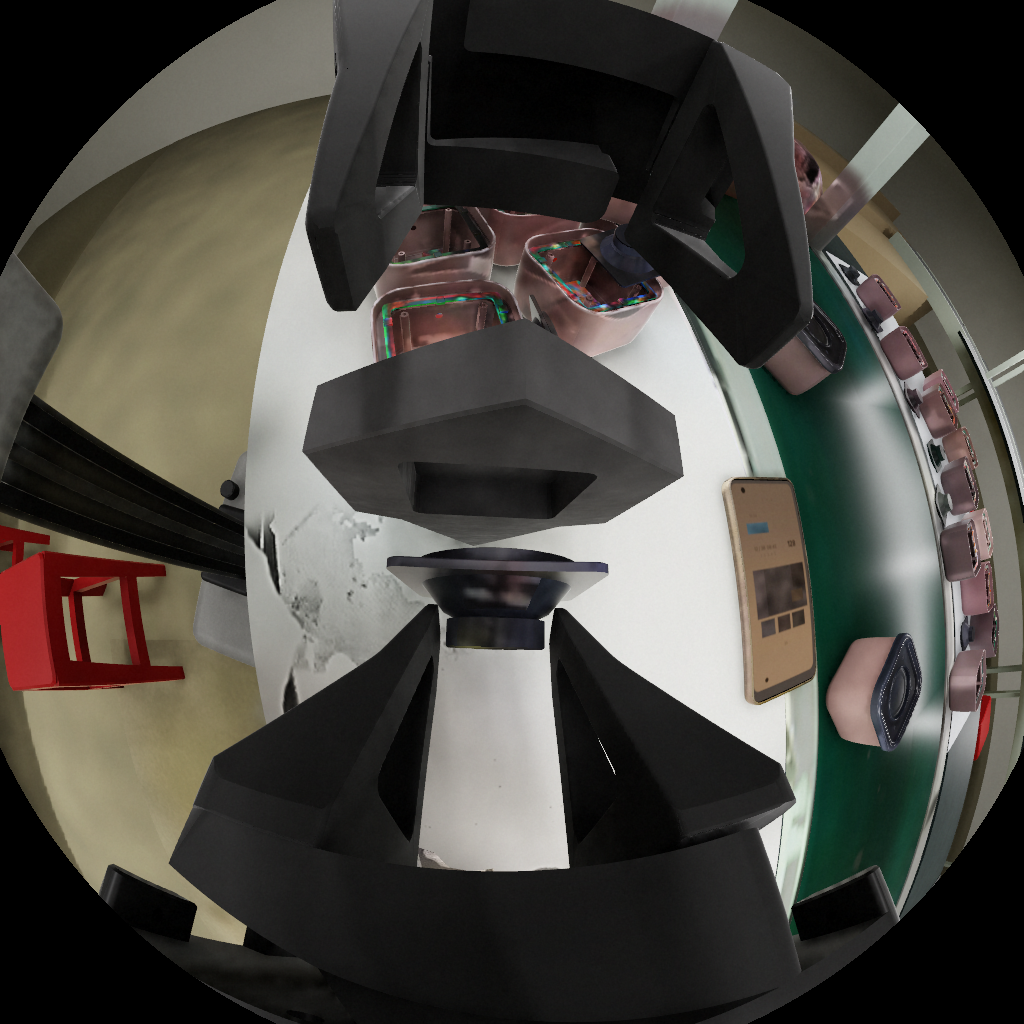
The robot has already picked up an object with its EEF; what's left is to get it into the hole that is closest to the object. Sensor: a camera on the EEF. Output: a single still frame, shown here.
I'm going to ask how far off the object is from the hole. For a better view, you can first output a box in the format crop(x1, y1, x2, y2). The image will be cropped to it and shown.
crop(290, 400, 720, 830)
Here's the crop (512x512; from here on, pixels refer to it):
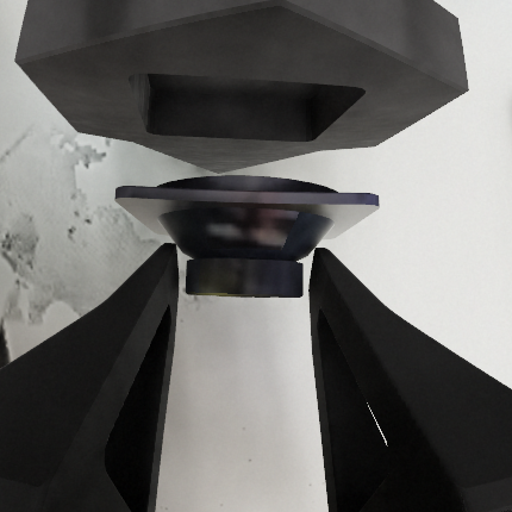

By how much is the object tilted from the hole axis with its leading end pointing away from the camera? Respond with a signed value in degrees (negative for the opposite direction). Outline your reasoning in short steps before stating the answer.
If it were straight, the object would be seen about 83° from end-on
It's seen about 77° from end-on
Its rear end leans 83 - 77 = 6° toward the camera, so its leading end points away from the camera
Final answer: +6

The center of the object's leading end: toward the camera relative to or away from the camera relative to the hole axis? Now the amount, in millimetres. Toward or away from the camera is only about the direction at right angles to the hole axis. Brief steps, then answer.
Leading end at (246, 196), hole at (239, 115)
Gap along the axis ≈ 22.4 mm
Pushed straight in, it lands at (248, 109)
Its miss has a component of 5.9 px toward the camera
Scale that way ≈ 1.12 px/mm
Offset = 5.9 / 1.12 = 5.3 mm
Final answer: toward, 5.3 mm
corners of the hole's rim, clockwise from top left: (125, 72), (371, 88), (311, 142), (147, 134)
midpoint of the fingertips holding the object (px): (244, 265)
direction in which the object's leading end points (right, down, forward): [0.02, -0.94, 0.35]
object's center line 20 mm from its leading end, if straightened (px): (245, 277)
